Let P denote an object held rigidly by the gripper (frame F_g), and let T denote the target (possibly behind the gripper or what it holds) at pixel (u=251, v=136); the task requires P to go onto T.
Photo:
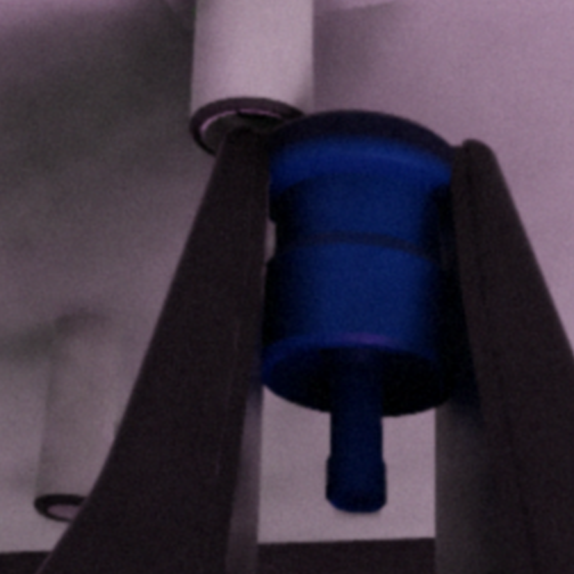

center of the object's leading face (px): (357, 158)
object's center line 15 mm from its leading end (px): (356, 387)
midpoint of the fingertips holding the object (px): (364, 199)
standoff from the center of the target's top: 0.5 mm
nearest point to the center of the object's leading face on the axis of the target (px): (251, 143)
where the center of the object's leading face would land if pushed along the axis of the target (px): (357, 151)
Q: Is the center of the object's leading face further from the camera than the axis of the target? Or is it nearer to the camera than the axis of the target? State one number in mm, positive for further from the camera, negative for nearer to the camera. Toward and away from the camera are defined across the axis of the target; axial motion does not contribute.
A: 1.6
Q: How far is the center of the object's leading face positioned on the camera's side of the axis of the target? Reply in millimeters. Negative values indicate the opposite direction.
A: -1.6
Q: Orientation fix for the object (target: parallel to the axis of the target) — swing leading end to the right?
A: no
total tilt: 2°
